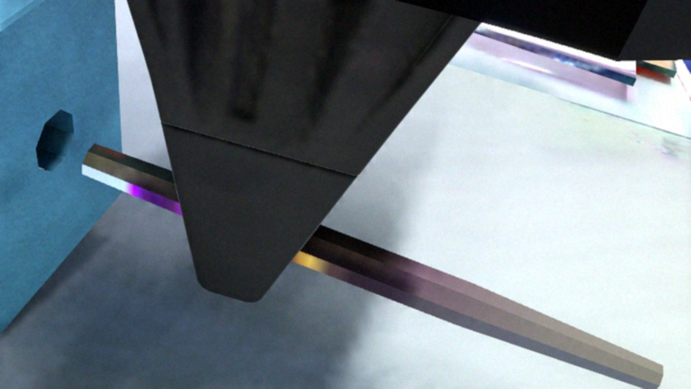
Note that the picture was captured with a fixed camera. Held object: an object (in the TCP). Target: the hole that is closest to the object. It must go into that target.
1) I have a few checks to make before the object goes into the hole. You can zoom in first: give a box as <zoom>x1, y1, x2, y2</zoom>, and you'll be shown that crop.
<zoom>0, 50, 210, 260</zoom>
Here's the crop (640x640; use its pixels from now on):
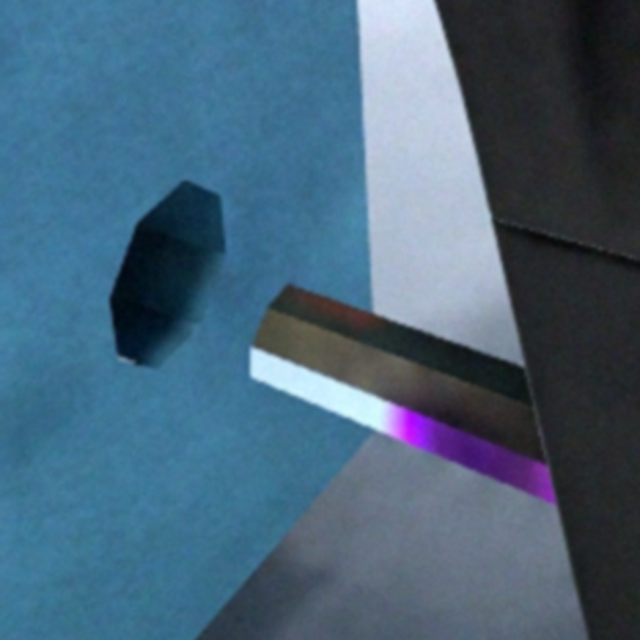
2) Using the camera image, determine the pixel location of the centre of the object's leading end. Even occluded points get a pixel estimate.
x=276, y=332
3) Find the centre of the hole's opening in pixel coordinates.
x=170, y=276
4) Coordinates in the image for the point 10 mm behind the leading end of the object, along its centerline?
x=442, y=396
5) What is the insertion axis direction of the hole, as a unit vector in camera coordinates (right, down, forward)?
[-0.94, -0.32, 0.13]
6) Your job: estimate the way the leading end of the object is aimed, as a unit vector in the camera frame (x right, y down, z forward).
[-0.93, -0.36, 0.04]
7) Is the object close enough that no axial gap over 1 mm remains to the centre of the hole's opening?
No
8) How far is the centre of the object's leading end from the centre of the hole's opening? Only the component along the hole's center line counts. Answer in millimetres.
6 mm
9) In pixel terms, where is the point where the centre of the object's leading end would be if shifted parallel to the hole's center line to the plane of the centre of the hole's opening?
x=176, y=297
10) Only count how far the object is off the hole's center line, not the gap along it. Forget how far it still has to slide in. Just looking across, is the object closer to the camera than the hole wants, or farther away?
farther away
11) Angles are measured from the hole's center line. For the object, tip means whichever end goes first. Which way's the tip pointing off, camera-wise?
Toward the camera.
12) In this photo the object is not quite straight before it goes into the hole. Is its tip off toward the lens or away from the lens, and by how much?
Toward the lens, 5.3°
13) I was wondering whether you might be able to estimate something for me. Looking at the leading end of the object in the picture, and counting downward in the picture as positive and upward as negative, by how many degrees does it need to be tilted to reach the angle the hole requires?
+2.0°
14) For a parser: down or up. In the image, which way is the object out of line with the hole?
down
